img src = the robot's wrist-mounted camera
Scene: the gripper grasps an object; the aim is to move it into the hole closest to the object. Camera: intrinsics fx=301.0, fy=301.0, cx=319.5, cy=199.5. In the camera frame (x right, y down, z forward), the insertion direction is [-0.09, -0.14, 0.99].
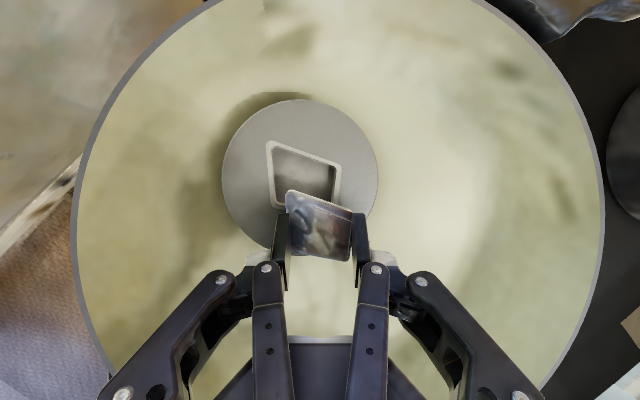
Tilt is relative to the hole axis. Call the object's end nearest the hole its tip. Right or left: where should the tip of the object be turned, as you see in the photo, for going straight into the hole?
left

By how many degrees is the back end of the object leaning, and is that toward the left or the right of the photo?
3°, toward the left.

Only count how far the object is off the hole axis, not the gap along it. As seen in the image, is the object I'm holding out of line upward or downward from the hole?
downward

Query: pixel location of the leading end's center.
x=317, y=222

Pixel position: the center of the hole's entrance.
x=301, y=180

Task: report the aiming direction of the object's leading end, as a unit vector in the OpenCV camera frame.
[-0.03, -0.13, 0.99]

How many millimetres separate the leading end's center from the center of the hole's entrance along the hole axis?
Unclear when looking along the axis: roughly 0 to 20 mm. A look from the side would settle it.

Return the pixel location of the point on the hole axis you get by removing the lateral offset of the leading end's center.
x=302, y=181

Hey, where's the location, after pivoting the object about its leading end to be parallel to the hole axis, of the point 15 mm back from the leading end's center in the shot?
x=319, y=228

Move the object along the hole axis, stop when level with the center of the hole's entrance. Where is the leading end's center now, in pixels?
x=316, y=220
